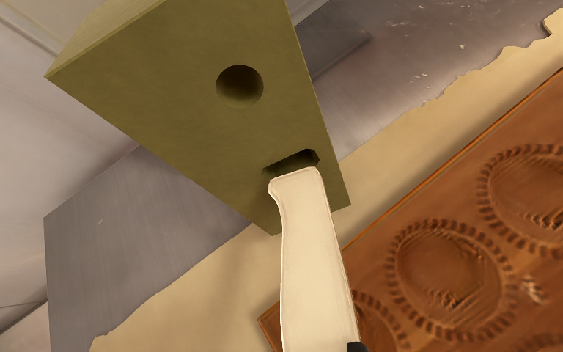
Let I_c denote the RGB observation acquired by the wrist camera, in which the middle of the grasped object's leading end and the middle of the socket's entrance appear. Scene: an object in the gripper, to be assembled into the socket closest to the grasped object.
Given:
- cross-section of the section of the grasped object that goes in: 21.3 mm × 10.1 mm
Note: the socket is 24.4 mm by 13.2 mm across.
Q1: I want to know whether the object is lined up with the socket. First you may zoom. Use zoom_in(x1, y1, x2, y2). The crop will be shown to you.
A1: zoom_in(160, 32, 480, 352)
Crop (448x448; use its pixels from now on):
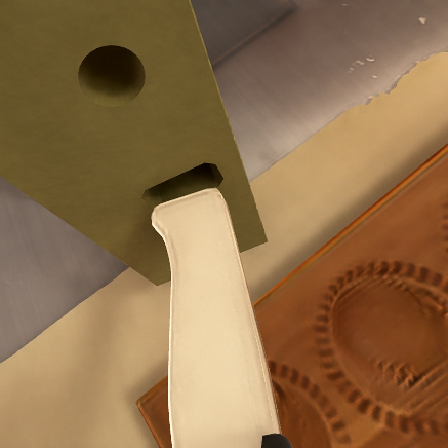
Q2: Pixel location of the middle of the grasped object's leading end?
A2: (188, 202)
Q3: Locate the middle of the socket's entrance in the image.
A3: (183, 188)
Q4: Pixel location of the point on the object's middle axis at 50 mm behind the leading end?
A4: (214, 402)
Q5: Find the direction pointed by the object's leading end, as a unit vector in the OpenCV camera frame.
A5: [-0.06, -0.74, 0.67]
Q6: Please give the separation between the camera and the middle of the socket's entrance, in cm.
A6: 9.7 cm
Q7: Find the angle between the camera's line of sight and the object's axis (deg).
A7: 48 deg
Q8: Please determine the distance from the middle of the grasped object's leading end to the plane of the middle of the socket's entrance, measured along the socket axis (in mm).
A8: 5.5 mm
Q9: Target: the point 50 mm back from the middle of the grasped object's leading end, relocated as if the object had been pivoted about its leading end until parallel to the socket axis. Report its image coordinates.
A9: (256, 398)
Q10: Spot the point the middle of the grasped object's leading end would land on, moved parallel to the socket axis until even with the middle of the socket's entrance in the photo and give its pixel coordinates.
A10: (183, 187)
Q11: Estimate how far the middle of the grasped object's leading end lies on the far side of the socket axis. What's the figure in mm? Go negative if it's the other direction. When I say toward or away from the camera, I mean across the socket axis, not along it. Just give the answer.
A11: -0.1
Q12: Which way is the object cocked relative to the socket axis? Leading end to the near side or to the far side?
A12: far side
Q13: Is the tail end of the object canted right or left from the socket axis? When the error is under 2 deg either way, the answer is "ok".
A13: left
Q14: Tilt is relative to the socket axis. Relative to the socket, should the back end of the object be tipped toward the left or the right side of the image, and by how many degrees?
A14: Toward the right side, 9 degrees
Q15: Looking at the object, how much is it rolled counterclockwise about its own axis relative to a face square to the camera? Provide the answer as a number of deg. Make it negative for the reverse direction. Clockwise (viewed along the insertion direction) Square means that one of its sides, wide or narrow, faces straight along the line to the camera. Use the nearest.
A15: 15
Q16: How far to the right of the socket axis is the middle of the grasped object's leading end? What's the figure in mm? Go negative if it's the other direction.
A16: 0.2
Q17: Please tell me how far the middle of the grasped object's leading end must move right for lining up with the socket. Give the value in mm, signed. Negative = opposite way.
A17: -0.2
